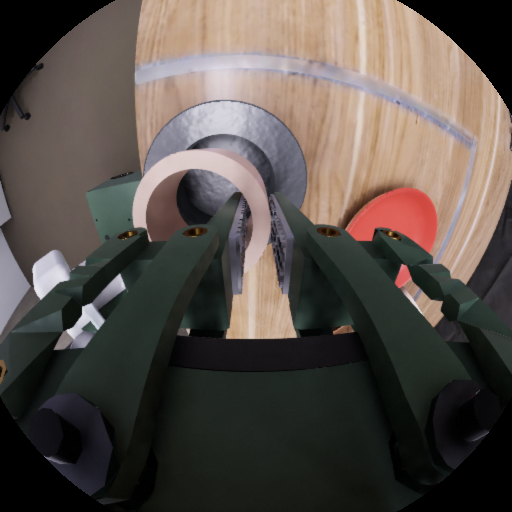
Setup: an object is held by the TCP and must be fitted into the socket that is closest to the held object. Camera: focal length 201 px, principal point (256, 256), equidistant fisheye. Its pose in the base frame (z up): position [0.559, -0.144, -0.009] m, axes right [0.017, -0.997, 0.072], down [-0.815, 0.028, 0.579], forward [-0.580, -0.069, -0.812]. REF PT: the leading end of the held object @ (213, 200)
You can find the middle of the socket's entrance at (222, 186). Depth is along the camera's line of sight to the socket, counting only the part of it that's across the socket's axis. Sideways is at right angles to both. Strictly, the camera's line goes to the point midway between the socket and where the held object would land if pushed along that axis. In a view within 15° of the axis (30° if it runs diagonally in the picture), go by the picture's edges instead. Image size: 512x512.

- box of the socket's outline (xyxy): [172, 133, 274, 232]
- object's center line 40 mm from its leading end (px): (200, 219)
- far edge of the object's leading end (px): (200, 244)
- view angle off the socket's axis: 16°
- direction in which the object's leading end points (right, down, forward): [0.00, -0.51, 0.86]
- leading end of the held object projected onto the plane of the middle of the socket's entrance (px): (215, 196)
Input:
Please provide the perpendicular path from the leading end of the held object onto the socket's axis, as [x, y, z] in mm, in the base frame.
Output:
[8.3, -6.4, 0.0]
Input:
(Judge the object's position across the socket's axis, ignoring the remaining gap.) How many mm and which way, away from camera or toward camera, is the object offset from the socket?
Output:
10.0 mm away from the camera.
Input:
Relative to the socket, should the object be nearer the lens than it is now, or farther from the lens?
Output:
Nearer
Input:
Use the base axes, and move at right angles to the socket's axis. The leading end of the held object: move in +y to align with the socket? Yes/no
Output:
no
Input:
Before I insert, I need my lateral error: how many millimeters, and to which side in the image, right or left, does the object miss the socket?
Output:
3.1 mm, left
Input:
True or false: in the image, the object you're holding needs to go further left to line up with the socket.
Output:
False
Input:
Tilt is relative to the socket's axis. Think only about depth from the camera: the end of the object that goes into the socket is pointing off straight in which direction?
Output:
Away from the camera
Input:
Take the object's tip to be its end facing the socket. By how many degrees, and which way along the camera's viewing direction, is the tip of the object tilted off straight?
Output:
3° away from the camera
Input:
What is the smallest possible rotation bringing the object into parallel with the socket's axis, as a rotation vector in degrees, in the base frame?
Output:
[4, -5, 0]
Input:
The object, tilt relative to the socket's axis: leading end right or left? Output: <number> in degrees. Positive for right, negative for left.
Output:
5
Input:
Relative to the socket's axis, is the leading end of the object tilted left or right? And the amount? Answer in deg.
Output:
right, 5°
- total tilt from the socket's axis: 6°
